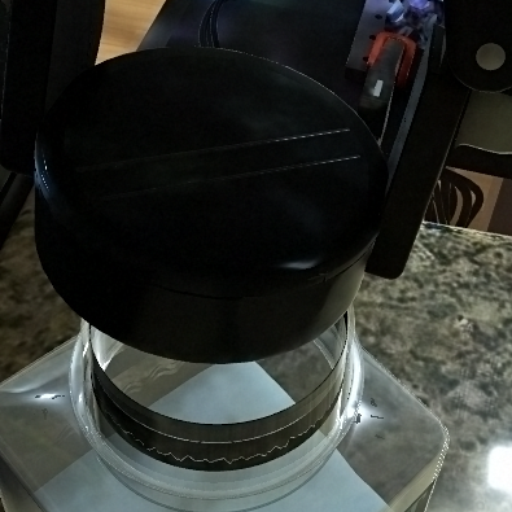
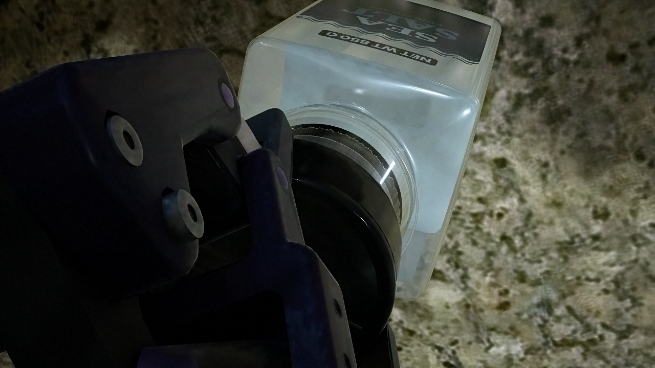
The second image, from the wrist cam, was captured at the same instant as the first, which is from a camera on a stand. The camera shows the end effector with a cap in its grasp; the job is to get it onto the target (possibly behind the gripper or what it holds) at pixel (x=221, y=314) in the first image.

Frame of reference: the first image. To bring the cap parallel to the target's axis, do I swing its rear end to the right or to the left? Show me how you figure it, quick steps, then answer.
Leading end at (207, 234)
10 mm back along its center line: (215, 192)
If it were straight, that would be at (207, 193)
The difference has a component of 7.8 px to the right
At about 6.29 px/mm, that's 7.8 / 6.29 = 1.2 mm
Its rear end leans asin(1.2 / 10) = 7° that way, so its leading end points to the left
Answer: Left
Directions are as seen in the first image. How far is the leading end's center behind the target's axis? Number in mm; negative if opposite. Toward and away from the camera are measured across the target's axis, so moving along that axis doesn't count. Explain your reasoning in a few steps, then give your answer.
The first image: leading end at (207, 234), target at (221, 314)
The second image: leading end at (291, 238), target at (306, 223)
Let g be the gap along the axis, d the offset away from the first image's camera, and s the offset to the right in the first image
s ≈ -2.6 mm
In the first image it looks 13.5 mm out along the axis: 0.61 g + 0.79 d + 0.01 s = 13.5
In the second image it looks 4.9 mm out along the axis: 0.5 g - 0.81 d + 0.3 s = 4.9
Solving: g = 17.4 mm, d = 3.7 mm
Answer: +3.7
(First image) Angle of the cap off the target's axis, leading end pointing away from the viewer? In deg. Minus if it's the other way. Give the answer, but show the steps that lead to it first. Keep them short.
Leading end at (207, 234)
10 mm back along its center line: (215, 192)
If it were straight, that would be at (207, 193)
The difference has a component of 0.8 px away from the viewer
At about 4.4 px/mm, that's 0.8 / 4.4 = 0.2 mm
Its rear end leans asin(0.2 / 10) = 1° that way, so its leading end points toward the viewer
Answer: -1
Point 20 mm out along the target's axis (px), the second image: (283, 257)
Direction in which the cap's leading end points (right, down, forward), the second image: [0.16, -0.45, 0.88]
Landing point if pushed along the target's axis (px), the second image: (310, 209)
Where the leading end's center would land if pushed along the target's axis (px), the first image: (207, 298)
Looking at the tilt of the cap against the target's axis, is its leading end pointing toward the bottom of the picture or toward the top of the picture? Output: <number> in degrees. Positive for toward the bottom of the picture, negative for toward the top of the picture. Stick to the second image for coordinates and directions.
-5
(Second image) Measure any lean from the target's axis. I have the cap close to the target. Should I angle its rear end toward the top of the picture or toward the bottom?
Top
